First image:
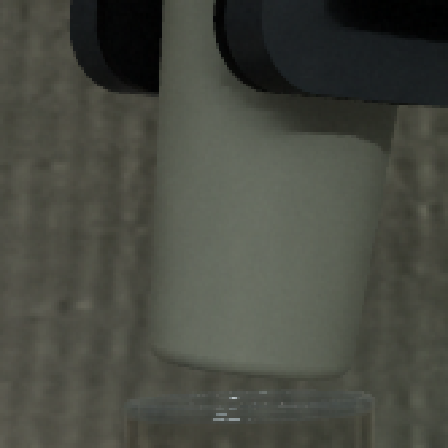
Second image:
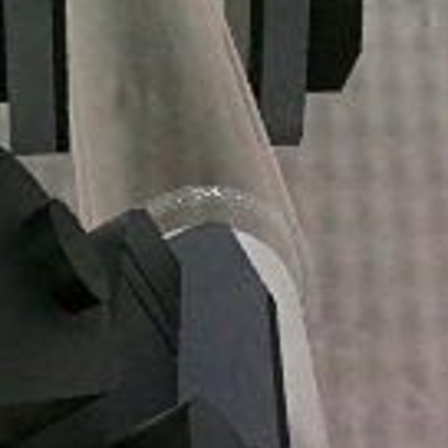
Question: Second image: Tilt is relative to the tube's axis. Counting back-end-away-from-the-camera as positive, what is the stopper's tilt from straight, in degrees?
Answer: -4 degrees

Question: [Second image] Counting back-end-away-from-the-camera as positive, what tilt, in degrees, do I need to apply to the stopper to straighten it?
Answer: 4 degrees

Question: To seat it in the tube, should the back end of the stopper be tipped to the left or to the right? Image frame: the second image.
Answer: right

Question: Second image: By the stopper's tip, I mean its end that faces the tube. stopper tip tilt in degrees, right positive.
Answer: 7
